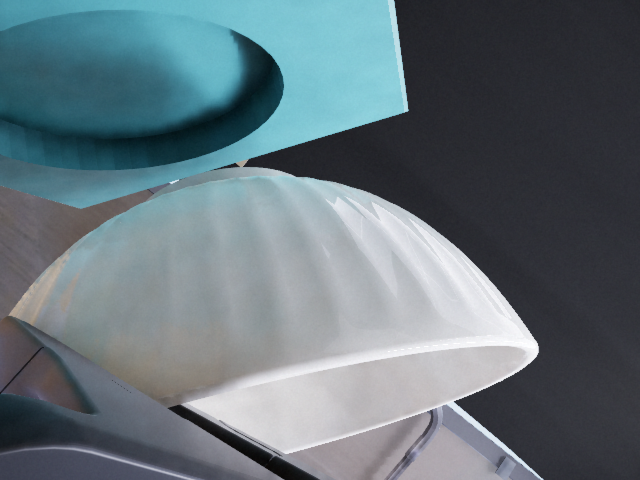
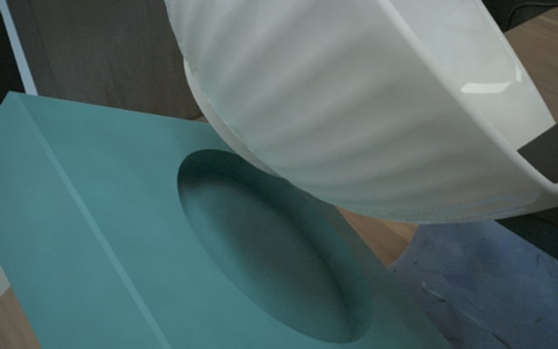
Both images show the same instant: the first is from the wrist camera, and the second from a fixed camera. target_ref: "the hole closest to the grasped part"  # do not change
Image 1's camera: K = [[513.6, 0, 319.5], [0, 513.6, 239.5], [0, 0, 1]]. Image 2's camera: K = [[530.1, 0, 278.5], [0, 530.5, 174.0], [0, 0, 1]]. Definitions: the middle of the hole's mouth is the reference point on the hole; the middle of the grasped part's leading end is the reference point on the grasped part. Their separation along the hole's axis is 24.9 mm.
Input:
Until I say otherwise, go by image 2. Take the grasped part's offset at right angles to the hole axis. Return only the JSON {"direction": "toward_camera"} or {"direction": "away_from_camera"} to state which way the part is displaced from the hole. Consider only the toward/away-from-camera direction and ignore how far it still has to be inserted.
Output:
{"direction": "away_from_camera"}
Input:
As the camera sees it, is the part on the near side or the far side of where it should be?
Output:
the far side
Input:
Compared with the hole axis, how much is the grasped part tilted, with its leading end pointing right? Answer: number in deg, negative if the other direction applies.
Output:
-10.6
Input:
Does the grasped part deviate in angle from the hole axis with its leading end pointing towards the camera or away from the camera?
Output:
away
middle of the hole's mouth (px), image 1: (131, 111)
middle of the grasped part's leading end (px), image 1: (227, 220)
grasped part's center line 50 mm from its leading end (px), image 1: (258, 379)
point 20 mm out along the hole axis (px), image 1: (143, 184)
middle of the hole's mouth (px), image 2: (281, 235)
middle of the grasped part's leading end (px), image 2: (254, 102)
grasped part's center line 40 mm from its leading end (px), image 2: (350, 22)
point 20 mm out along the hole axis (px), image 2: (322, 194)
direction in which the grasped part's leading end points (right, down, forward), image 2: [-0.70, 0.49, 0.51]
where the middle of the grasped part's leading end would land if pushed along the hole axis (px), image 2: (209, 156)
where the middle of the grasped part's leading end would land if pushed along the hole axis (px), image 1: (213, 146)
